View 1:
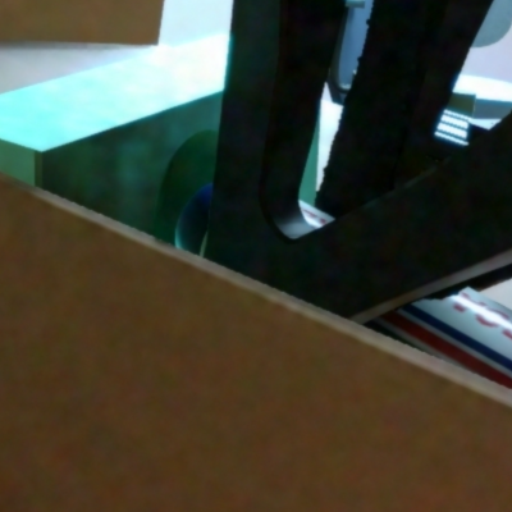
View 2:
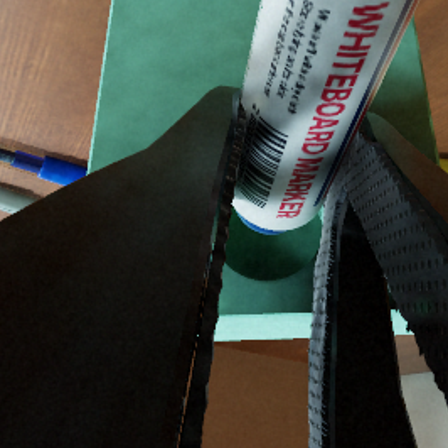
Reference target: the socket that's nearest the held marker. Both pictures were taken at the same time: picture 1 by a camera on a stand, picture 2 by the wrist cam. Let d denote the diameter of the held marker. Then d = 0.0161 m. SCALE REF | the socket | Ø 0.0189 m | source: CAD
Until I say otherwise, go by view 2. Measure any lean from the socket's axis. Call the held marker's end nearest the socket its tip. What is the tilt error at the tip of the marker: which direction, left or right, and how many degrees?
Left, 13°
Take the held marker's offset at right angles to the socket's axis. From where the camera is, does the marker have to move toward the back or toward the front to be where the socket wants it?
front
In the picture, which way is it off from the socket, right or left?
right
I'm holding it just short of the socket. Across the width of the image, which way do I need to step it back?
To the left.
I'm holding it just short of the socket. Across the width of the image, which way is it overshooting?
To the right.
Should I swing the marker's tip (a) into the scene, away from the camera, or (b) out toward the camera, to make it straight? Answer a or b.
a
